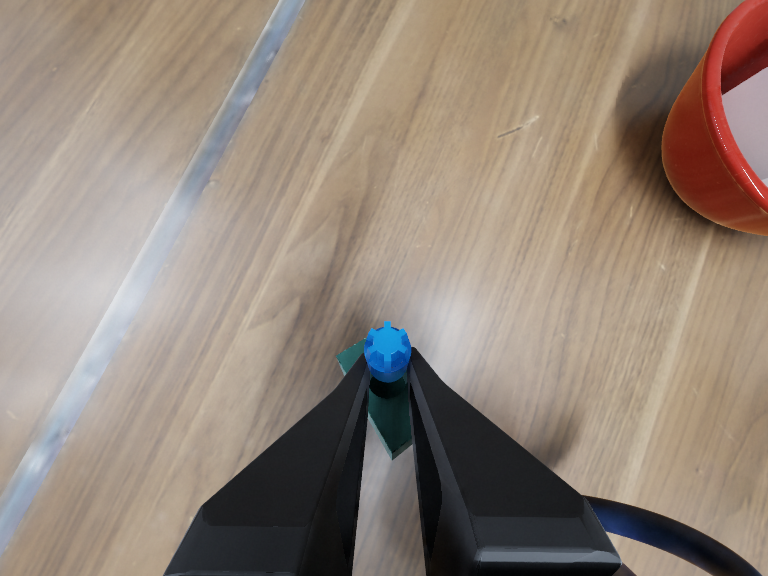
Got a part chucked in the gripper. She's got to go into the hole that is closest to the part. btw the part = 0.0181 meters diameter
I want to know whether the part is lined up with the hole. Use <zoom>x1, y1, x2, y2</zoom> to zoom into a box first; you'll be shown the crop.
<zoom>320, 280, 450, 410</zoom>
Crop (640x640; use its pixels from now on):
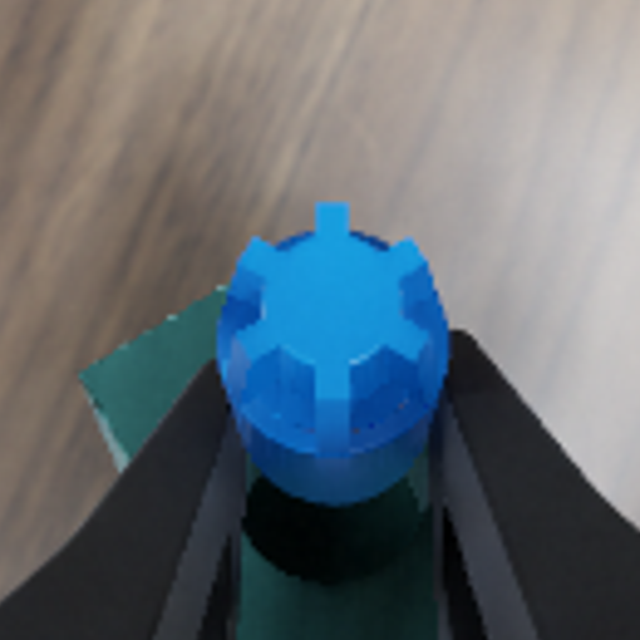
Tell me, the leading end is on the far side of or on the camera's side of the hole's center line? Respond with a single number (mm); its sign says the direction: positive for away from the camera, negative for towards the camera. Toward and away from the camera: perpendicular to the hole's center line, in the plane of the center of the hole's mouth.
+3
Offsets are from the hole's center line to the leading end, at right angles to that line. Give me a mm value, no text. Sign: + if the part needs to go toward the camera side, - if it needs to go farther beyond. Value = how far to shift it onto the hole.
3
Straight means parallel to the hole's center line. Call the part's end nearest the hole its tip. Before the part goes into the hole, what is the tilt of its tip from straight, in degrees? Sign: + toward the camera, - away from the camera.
-7°
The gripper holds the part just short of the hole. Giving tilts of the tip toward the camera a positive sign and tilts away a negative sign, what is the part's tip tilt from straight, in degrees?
-7°
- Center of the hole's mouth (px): [329, 479]
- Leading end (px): [333, 403]
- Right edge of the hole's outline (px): [428, 475]
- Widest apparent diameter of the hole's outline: 200 px
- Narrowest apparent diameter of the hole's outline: 198 px
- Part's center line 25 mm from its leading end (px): [332, 313]
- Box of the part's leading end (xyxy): [236, 309, 431, 506]
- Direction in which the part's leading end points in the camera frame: [0.02, 0.52, 0.86]
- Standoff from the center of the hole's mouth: 13 mm
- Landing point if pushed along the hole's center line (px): [335, 453]
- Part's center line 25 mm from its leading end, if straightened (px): [329, 277]
